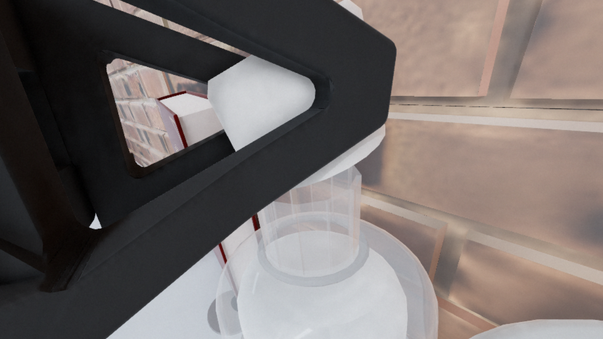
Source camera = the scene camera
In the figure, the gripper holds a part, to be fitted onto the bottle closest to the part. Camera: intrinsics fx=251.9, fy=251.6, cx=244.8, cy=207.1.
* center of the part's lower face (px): (311, 152)
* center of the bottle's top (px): (302, 177)
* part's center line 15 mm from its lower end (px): (291, 102)
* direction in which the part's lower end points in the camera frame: [0.46, 0.77, 0.45]
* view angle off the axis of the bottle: 62.7°
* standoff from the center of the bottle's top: 8.1 mm
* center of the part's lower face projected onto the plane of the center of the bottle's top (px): (313, 177)
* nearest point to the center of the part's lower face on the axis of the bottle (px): (300, 152)
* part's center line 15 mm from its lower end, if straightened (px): (307, 96)

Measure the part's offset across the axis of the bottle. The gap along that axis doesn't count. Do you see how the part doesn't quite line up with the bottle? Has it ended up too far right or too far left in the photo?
It's ended up too far right.

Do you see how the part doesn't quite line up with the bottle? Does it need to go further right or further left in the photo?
It needs to go further left.

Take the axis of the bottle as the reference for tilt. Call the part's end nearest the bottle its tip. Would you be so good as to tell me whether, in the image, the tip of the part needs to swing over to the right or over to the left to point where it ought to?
It needs to swing 15.2° over to the left.

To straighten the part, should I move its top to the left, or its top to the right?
Top to the right
